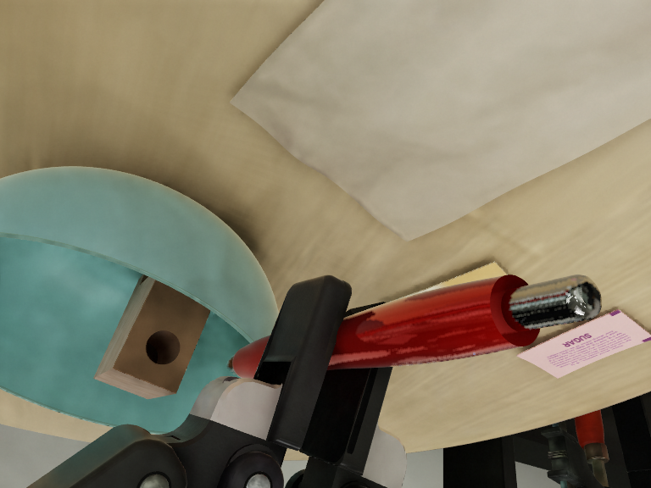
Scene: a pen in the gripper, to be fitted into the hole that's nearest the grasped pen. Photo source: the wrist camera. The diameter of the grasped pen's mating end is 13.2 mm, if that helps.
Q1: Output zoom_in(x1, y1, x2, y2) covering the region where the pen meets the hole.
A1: zoom_in(70, 290, 240, 460)
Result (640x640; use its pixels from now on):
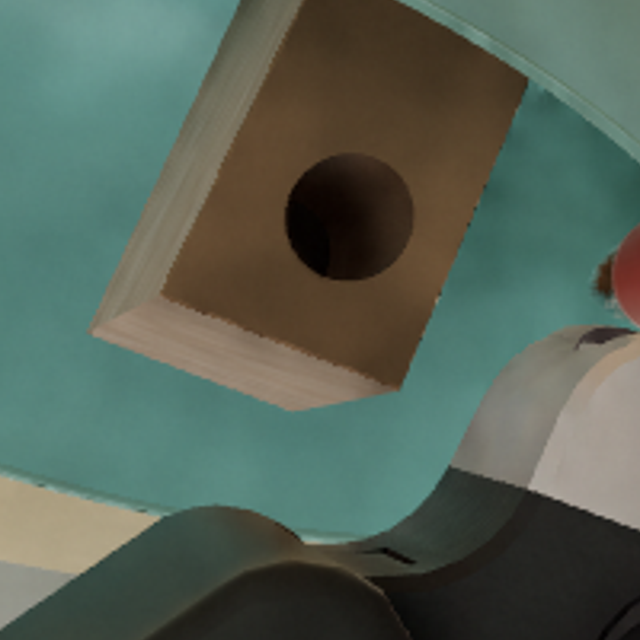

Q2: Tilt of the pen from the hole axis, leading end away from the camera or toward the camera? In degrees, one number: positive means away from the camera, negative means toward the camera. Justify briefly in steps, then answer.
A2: If it were straight, the pen would be seen about 21° from end-on
It's seen about 20° from end-on
Its rear end leans 21 - 20 = 1° toward the camera, so its leading end points away from the camera
Final answer: 1

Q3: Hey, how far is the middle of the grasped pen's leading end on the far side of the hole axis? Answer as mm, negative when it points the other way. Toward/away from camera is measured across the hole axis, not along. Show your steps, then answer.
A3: Leading end at (608, 286), hole at (350, 216)
Gap along the axis ≈ 57.0 mm
Pushed straight in, it lands at (430, 334)
Its miss has a component of 38.7 px away from the camera
Scale that way ≈ 8.79 px/mm
Offset = 38.7 / 8.79 = 4.4 mm
Final answer: 4.4

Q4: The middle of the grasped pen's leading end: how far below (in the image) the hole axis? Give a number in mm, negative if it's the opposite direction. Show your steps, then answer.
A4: Leading end at (608, 286), hole at (350, 216)
Gap along the axis ≈ 57.0 mm
Pushed straight in, it lands at (430, 334)
Its miss has a component of 138.0 px down in the image
Scale that way ≈ 8.67 px/mm
Offset = 138.0 / 8.67 = 15.9 mm
Final answer: 15.9
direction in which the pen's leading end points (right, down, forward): [-0.49, 0.26, 0.83]
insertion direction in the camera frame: [-0.51, 0.28, 0.81]
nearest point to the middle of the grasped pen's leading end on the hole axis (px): (509, 139)
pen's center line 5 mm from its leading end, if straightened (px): (628, 281)
